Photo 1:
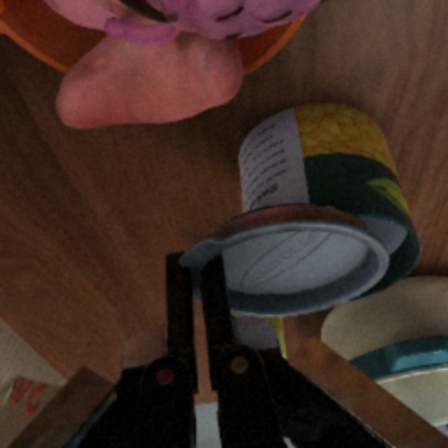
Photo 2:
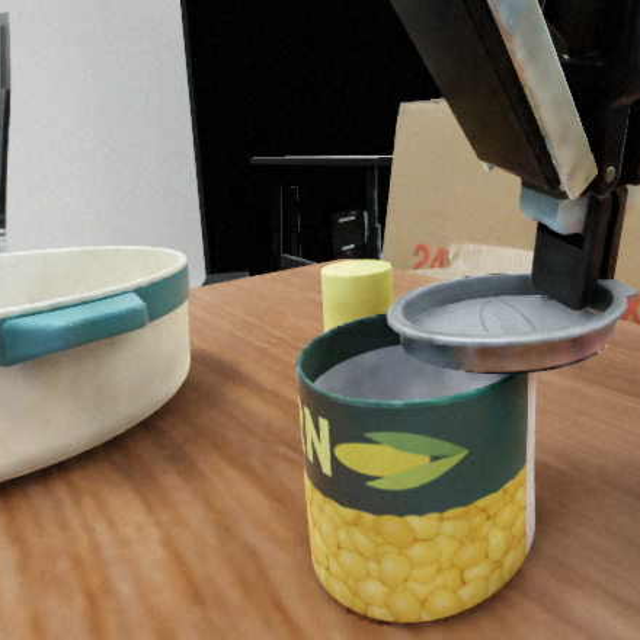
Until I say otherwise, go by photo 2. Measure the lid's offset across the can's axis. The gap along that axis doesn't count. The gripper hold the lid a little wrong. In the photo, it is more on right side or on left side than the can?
Right side
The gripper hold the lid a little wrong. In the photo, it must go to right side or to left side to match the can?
Left side
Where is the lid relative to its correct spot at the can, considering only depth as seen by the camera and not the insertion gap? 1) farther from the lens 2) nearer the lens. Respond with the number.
1
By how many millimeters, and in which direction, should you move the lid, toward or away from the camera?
1 mm toward the camera
